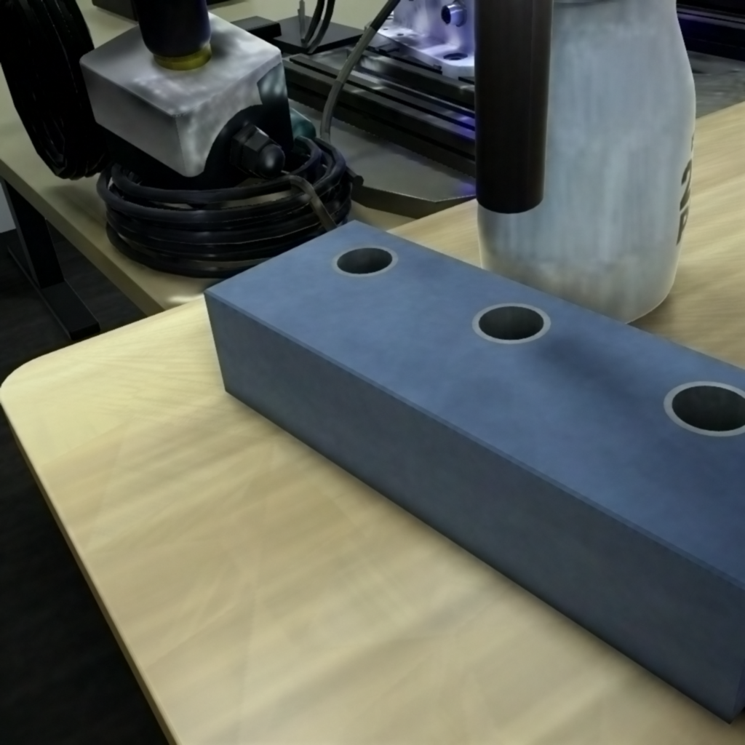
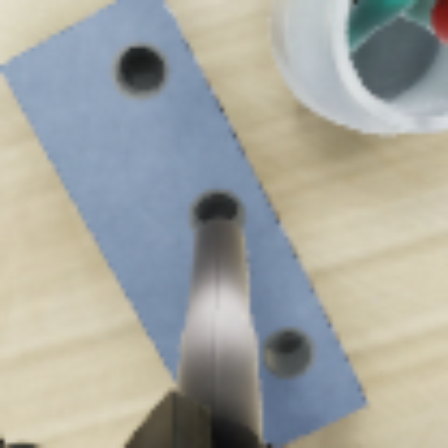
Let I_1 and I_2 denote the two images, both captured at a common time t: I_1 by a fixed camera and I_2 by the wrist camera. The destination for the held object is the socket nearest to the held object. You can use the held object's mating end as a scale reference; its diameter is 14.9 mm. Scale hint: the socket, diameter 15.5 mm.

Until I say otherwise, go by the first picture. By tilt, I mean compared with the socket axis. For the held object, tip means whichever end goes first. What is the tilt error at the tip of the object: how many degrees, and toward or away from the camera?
6.7° away from the camera
